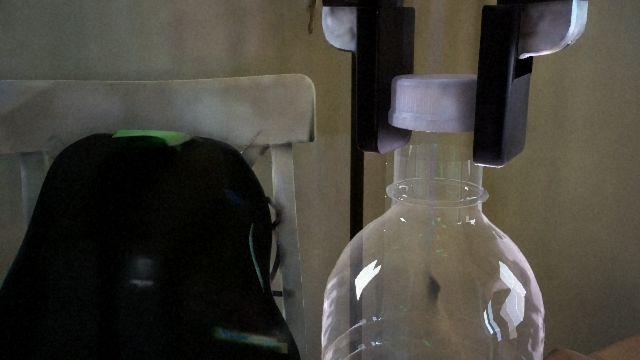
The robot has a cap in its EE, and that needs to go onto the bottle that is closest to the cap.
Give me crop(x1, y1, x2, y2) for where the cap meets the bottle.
crop(320, 50, 510, 240)
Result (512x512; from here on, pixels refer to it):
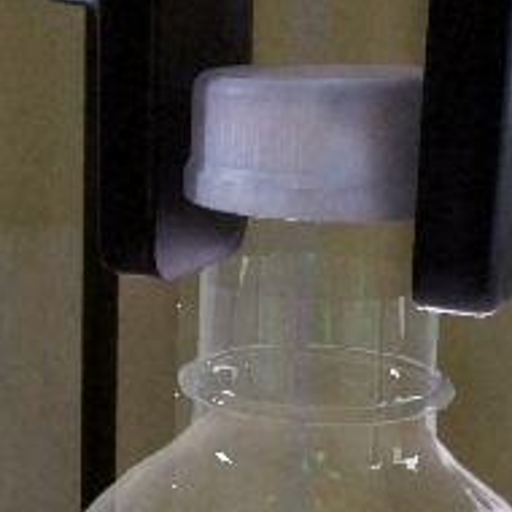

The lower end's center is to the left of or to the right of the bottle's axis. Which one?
right

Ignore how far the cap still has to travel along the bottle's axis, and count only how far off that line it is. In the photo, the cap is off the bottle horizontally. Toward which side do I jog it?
The left side

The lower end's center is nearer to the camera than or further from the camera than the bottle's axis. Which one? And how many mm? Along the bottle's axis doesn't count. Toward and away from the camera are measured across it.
nearer, 2.2 mm

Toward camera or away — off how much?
2.2 mm toward the camera.

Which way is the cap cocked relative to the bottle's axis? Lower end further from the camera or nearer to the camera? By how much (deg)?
further, 0.2°
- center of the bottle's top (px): [314, 370]
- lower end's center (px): [330, 198]
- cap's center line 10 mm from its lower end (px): [335, 94]
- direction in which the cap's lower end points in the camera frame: [0.01, 0.97, 0.25]
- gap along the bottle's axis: 17.9 mm
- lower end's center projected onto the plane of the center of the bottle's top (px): [322, 376]
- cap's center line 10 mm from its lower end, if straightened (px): [335, 94]
